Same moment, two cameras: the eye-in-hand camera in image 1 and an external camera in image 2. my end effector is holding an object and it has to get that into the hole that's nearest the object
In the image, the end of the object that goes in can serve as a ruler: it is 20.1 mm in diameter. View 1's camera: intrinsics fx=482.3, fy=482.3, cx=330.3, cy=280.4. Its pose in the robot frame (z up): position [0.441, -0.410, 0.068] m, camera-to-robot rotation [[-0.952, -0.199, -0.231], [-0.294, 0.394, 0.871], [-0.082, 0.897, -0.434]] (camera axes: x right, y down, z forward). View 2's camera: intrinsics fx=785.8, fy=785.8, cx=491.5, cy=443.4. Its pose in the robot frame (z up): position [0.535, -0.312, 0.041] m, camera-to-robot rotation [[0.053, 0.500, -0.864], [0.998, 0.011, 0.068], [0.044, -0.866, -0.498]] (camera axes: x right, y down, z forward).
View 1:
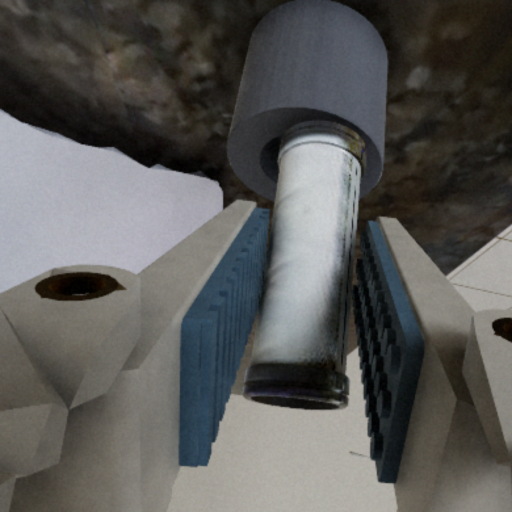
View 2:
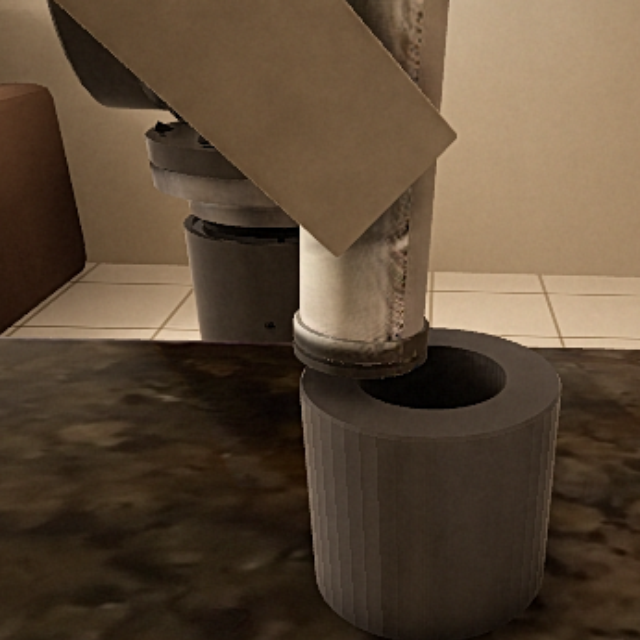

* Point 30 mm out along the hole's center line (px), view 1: (290, 270)
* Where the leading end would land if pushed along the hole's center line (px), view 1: (324, 140)
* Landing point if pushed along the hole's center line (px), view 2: (362, 368)
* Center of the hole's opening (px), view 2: (432, 374)
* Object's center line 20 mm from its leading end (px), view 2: (366, 222)
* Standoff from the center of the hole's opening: 2 mm
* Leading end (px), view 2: (361, 353)
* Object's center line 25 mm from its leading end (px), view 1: (313, 244)
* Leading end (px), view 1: (323, 148)
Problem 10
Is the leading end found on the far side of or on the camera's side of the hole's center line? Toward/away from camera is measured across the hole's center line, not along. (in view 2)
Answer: Far side
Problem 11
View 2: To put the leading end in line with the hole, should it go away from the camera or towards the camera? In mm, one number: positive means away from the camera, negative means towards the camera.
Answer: -3
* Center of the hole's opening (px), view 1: (304, 165)
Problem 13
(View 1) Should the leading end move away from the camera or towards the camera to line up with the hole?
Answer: Away
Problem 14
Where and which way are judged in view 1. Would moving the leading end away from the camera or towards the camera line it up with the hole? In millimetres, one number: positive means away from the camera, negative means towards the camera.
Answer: +10
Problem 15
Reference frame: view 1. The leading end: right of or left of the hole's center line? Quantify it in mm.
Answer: 4 mm right
